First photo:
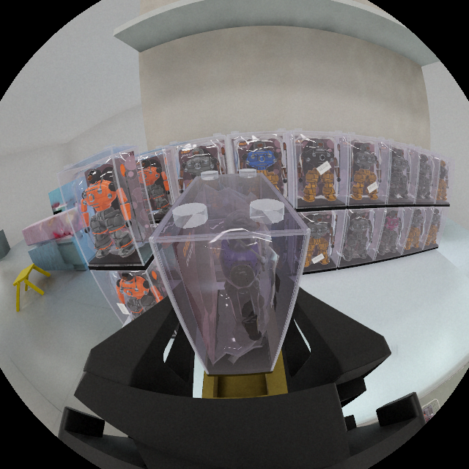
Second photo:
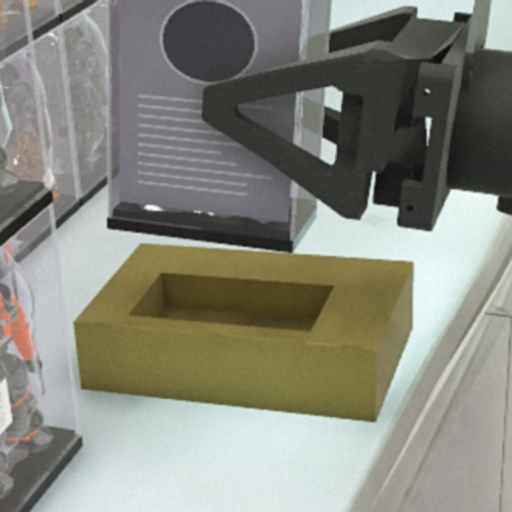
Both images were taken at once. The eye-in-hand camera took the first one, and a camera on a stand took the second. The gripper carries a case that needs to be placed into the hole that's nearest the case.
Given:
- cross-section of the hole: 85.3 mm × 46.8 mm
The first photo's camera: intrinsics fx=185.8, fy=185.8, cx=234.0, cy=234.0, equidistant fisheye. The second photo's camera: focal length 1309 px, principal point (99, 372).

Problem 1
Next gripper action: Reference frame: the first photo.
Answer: Swing the case's back end 3 degrees left and 5 degrees away from the camera, pivoting on its leading end. Shift the case 3.1 mm left and 7.3 mm toward the camera. Then guide it straight in.
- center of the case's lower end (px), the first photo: (237, 329)
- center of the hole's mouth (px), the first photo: (239, 356)
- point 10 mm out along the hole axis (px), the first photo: (238, 351)
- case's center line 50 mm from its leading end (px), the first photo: (235, 289)
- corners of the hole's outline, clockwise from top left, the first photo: (217, 324), (259, 321), (269, 394), (212, 397)
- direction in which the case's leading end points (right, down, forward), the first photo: [0.05, 0.87, 0.49]
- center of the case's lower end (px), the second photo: (212, 223)
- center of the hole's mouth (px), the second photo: (231, 300)
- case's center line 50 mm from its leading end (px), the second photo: (216, 114)
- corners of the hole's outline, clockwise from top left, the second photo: (161, 272), (334, 285), (310, 331), (127, 315)
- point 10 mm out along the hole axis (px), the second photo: (230, 280)
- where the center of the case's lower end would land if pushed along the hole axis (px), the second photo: (217, 297)
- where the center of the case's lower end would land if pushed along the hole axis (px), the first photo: (241, 349)

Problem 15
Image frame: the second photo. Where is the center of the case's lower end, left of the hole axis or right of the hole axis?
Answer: left

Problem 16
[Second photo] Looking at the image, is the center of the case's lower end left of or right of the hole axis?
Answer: left
